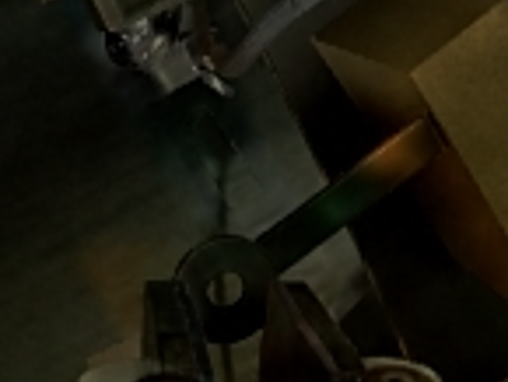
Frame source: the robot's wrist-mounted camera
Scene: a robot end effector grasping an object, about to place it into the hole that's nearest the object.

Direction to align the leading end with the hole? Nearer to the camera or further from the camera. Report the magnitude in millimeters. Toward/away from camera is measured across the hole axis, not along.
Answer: Can't tell exactly from this view: somewhere between 4 mm nearer and 8 mm further. I'd look again from closer, or from another side.
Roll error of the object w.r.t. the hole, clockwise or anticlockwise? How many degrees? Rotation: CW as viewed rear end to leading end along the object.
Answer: Can't tell exactly from this view: somewhere between 14° clockwise and 21° anticlockwise. I'd look again from closer, or from another side.
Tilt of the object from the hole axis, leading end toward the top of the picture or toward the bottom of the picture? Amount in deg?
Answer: 0°
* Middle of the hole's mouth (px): (436, 127)
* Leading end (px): (433, 132)
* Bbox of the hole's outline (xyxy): [422, 107, 449, 147]
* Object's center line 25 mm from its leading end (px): (320, 220)
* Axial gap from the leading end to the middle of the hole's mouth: 2 mm
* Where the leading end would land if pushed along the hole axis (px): (441, 126)
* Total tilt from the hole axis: 1°
